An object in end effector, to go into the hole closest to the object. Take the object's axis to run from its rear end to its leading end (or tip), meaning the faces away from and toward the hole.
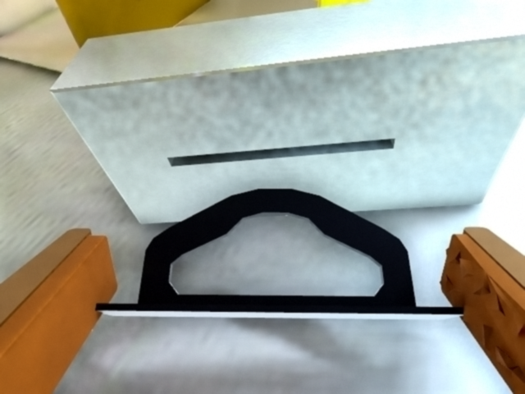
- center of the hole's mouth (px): [277, 153]
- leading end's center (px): [275, 190]
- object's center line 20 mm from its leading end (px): [275, 288]
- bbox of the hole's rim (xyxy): [167, 138, 395, 166]
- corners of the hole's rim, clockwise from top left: [167, 157], [395, 138], [393, 148], [171, 166]
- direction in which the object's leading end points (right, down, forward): [0.01, -0.92, 0.40]
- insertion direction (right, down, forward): [0.04, -0.76, 0.65]
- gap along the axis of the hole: 11.3 mm
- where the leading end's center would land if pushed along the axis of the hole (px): [275, 153]
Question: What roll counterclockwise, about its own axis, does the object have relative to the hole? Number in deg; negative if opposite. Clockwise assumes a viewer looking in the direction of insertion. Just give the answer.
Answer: -7
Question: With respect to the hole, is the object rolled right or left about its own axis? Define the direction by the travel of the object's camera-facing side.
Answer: right
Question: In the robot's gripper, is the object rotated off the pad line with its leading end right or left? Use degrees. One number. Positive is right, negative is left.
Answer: 0
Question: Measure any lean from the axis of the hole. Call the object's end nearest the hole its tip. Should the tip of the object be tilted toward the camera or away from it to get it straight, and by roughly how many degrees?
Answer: Away from the camera, 17°
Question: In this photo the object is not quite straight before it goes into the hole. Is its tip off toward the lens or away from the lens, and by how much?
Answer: Toward the lens, 17°
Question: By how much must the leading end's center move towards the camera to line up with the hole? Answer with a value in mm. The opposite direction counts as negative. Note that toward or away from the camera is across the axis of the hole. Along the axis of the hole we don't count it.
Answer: 0.0
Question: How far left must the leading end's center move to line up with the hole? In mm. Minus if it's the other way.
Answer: -0.3
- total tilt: 17 degrees
